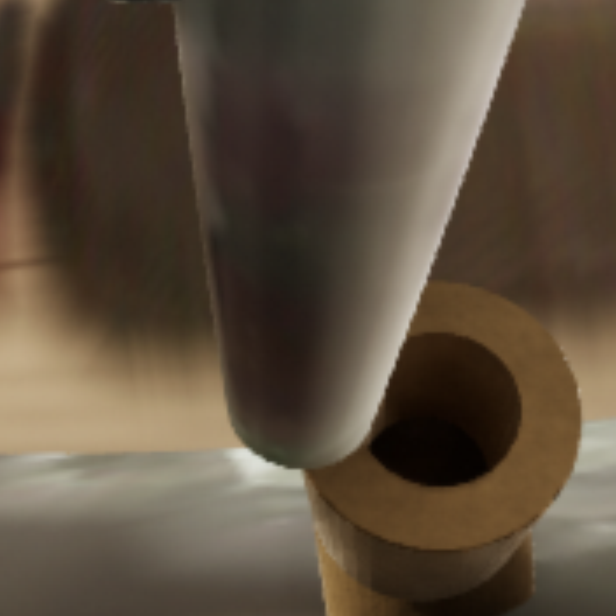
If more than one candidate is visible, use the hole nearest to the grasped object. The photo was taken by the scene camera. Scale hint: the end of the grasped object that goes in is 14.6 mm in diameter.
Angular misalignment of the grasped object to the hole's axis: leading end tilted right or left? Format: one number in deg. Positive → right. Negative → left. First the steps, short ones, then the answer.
Leading end at (300, 404)
30 mm back along its center line: (324, 183)
If it were straight, that would be at (262, 207)
The difference has a component of 59.5 px right
At about 17.15 px/mm, that's 59.5 / 17.15 = 3.5 mm
Its tail end leans asin(3.5 / 30) = 7° that way, so its leading end points left
Final answer: -7
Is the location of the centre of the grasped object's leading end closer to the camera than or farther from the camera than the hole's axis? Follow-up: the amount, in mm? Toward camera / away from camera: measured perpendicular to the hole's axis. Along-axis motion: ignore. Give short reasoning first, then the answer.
Leading end at (300, 404), hole at (439, 406)
Gap along the axis ≈ 9.8 mm
Pushed straight in, it lands at (307, 441)
Its miss has a component of 37.6 px closer to the camera
Scale that way ≈ 9.27 px/mm
Offset = 37.6 / 9.27 = 4.1 mm
Final answer: 4.1 mm closer
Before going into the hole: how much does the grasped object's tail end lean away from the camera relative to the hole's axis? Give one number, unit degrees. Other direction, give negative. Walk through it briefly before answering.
Leading end at (300, 404)
30 mm back along its center line: (324, 183)
If it were straight, that would be at (262, 207)
The difference has a component of 26.9 px farther from the camera
At about 13.85 px/mm, that's 26.9 / 13.85 = 1.9 mm
Its tail end leans asin(1.9 / 30) = 4° that way, so its leading end points closer to the camera
Final answer: 4
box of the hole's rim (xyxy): [355, 332, 521, 486]
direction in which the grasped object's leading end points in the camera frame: [-0.07, 0.53, 0.84]
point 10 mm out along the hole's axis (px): (448, 365)
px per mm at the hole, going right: 9.8
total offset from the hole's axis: 13.8 mm
